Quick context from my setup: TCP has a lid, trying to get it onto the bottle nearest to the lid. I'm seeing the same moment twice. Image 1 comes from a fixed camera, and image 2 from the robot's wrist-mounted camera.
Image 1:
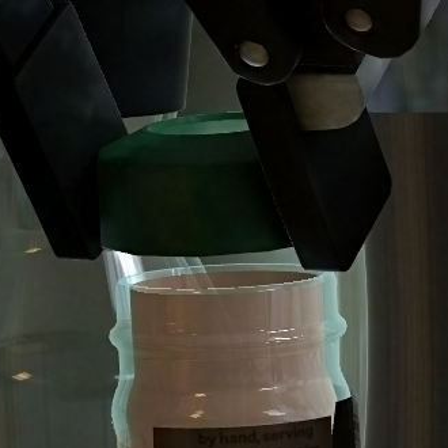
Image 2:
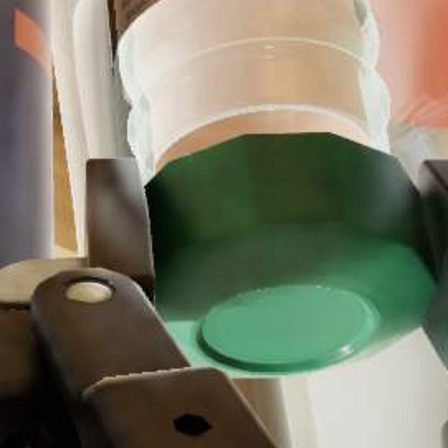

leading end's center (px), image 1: (228, 232)
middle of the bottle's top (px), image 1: (225, 275)
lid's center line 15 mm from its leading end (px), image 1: (221, 138)
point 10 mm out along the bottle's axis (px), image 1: (223, 212)
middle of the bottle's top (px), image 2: (263, 174)
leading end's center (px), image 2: (268, 222)
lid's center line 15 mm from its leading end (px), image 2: (281, 315)
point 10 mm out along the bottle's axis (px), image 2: (270, 236)
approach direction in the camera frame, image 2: [0.01, -0.84, 0.54]
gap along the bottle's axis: 6.7 mm
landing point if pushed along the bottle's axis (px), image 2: (263, 181)
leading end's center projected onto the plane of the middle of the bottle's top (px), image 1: (230, 274)
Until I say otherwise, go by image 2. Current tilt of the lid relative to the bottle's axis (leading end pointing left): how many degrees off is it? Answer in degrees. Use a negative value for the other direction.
1
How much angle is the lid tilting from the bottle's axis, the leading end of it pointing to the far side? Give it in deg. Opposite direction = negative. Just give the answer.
5
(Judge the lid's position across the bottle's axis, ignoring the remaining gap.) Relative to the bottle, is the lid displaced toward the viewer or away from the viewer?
Away from the viewer
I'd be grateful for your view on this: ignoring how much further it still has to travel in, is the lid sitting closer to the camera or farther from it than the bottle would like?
farther
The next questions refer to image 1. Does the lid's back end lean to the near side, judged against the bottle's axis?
yes
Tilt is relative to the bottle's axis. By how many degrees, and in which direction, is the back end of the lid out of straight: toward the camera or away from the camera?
4°, toward the camera
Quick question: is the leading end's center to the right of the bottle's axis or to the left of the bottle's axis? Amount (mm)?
right, 0.7 mm
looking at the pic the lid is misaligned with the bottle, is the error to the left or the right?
to the right
